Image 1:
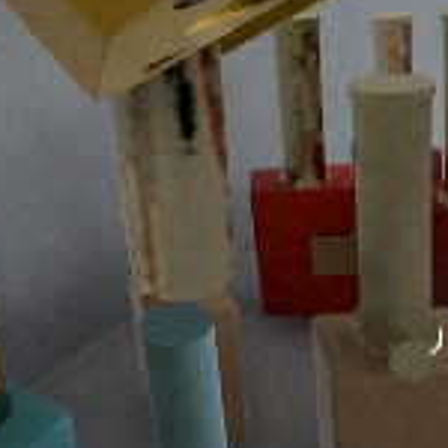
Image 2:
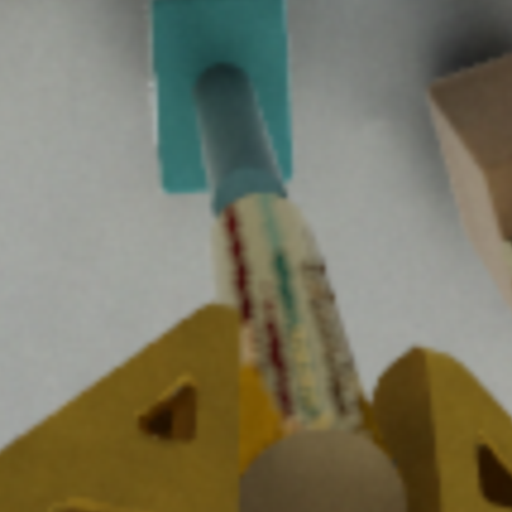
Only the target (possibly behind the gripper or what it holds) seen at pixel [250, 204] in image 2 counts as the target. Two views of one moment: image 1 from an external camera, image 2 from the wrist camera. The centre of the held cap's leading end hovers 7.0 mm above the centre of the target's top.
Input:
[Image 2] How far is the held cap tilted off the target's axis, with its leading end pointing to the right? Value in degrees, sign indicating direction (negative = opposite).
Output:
+1
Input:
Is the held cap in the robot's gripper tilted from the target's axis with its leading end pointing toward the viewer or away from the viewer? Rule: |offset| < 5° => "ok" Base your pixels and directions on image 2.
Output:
ok
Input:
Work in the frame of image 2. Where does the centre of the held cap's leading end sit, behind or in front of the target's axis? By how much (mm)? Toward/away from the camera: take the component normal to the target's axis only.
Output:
behind, 1.8 mm
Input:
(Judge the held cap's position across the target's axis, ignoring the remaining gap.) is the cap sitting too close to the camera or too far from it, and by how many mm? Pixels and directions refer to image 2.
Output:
too far from the camera, 1.8 mm
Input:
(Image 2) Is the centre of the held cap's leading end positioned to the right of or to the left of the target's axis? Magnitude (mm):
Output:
right, 0.1 mm
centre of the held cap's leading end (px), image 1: [183, 272]
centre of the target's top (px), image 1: [175, 322]
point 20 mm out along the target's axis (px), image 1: [156, 174]
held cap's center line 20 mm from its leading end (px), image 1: [167, 116]
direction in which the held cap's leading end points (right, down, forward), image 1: [0.11, 0.95, 0.28]
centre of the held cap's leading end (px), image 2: [260, 244]
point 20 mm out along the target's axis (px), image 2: [270, 287]
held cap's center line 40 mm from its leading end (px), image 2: [310, 474]
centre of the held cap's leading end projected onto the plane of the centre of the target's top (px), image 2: [254, 217]
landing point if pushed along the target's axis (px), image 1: [189, 322]
